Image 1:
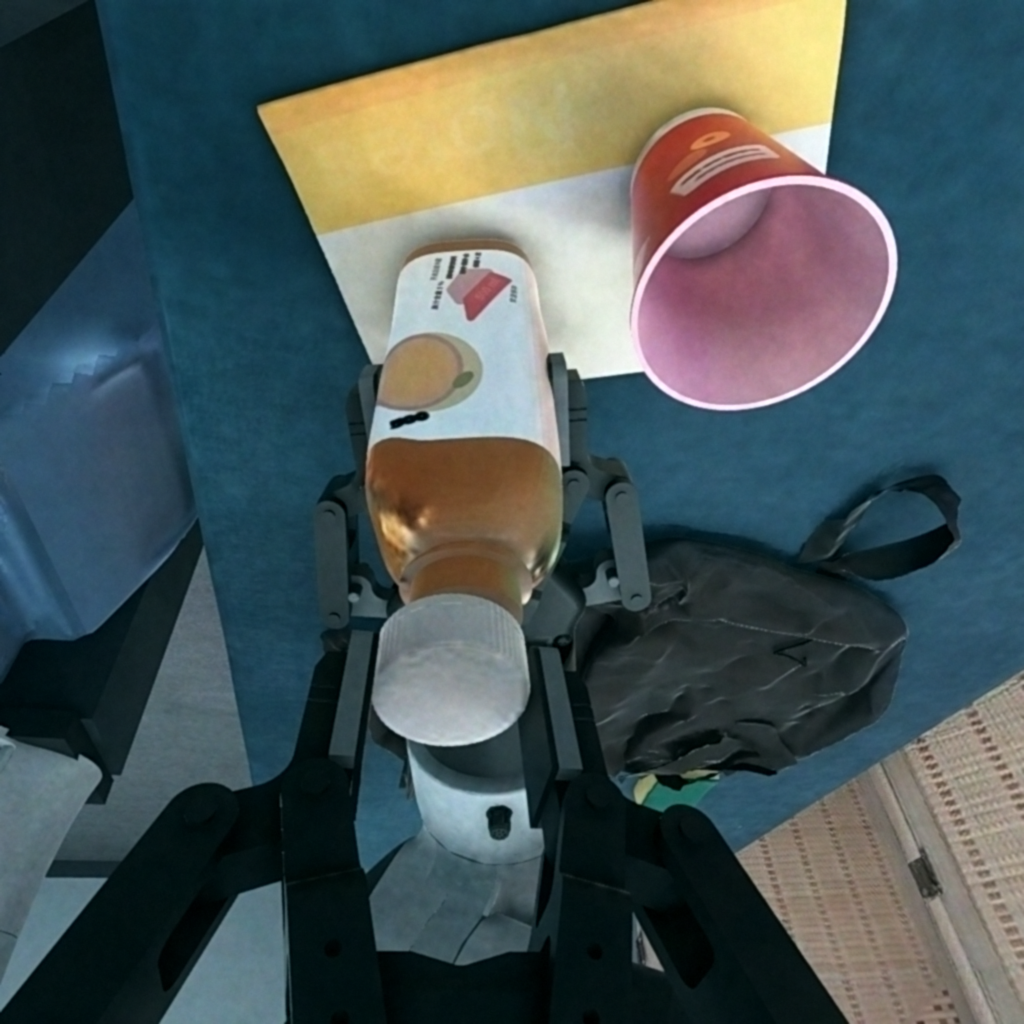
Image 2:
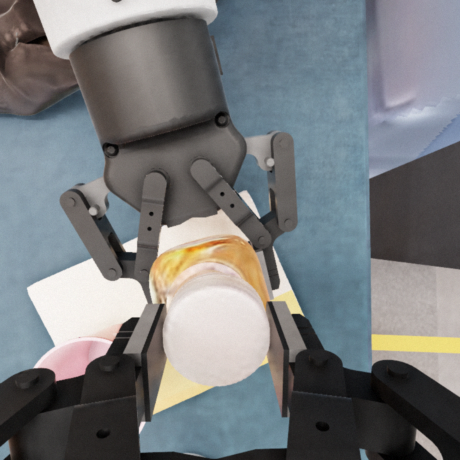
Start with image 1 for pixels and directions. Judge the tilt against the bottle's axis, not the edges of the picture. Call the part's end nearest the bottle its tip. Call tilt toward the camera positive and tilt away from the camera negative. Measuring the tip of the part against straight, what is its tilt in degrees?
-12.8°

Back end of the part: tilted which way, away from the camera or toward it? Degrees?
Toward the camera, 12.8°

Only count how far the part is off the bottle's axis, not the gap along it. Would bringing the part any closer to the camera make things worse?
Yes

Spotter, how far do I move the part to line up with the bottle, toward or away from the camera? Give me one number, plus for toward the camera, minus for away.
-2.2 mm

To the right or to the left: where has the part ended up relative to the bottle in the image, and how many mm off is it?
To the left, 3.5 mm
